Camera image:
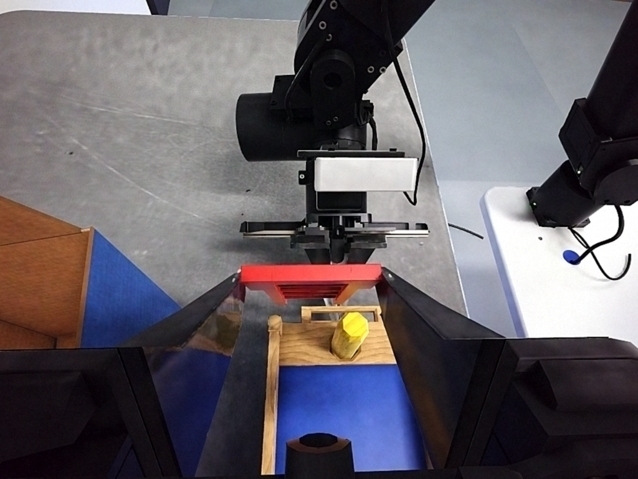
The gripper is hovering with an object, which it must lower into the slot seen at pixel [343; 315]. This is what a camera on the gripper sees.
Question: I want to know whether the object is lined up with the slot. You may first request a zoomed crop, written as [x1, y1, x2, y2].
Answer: [190, 140, 410, 360]
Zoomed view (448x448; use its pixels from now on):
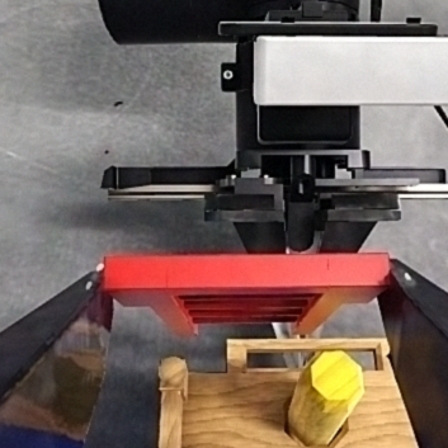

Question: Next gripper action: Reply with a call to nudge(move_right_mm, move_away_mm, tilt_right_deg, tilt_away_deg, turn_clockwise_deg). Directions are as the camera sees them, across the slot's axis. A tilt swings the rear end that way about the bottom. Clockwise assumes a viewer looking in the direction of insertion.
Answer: nudge(25.8, -2.8, -2, 12, 0)
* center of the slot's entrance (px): [312, 357]
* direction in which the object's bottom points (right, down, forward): [-0.04, 0.30, 0.95]
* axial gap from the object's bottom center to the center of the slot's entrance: 10.9 mm
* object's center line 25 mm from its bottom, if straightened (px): [244, 300]
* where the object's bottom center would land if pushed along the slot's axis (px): [243, 336]
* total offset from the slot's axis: 25.9 mm
